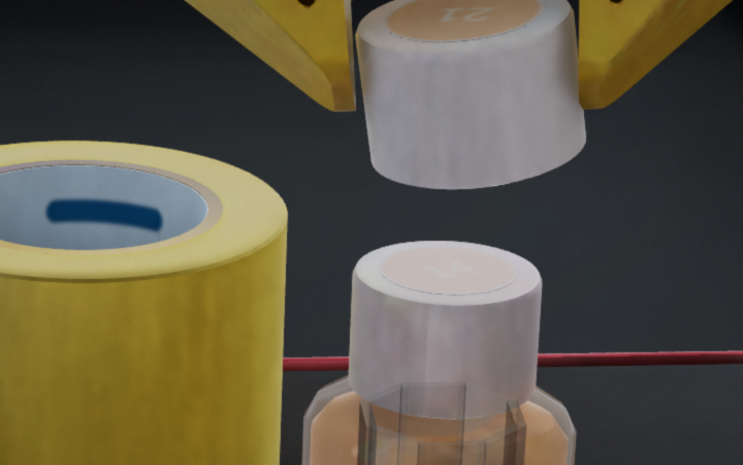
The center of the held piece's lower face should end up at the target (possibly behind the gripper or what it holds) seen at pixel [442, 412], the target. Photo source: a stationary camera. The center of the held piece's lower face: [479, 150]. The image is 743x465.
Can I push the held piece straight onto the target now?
Not yet. Tilt the held piece's rear end 9° right and 3° to the far side, pivoting on its bottom. Shift the held piece 2.9 mm left and 2.5 mm to the near side. Then push it straight on.

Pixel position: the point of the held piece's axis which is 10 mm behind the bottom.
[470, 78]

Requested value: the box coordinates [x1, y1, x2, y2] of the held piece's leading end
[371, 112, 585, 191]

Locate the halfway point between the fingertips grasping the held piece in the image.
[469, 91]

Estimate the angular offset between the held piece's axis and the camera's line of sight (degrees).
69

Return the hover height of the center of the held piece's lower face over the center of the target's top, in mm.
36.4

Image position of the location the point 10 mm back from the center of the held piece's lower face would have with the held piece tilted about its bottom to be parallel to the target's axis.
[483, 77]

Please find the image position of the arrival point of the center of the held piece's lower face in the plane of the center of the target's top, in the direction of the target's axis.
[465, 406]

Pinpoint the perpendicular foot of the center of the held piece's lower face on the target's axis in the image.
[456, 155]
